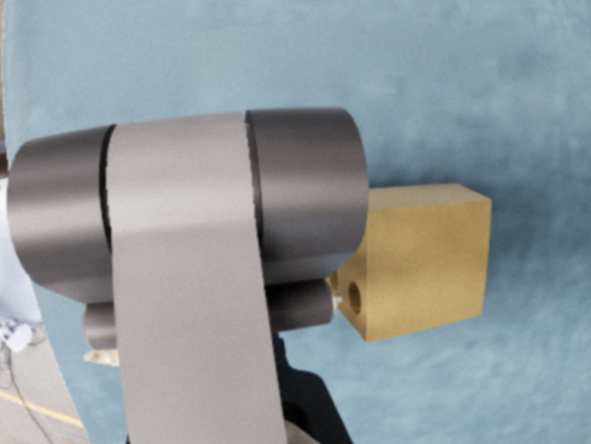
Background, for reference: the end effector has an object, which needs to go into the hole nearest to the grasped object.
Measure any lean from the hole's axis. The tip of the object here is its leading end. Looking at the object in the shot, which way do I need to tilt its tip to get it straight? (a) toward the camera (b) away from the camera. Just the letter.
a
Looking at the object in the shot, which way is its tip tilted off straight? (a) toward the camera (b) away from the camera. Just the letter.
b
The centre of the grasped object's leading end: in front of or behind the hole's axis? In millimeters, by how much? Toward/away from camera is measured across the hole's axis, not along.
in front, 2.5 mm
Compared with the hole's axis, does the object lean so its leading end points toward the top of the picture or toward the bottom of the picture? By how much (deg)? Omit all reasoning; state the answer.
up, 5°
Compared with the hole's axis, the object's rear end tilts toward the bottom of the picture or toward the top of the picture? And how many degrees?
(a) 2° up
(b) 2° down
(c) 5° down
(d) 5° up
c
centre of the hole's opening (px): [354, 297]
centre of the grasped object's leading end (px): [341, 297]
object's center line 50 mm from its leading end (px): [217, 329]
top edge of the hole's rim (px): [352, 281]
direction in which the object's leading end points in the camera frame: [0.91, -0.17, 0.39]
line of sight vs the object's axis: 61°
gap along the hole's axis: 6.6 mm
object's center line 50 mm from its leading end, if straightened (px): [212, 316]
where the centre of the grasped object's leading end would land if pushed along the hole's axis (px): [356, 295]
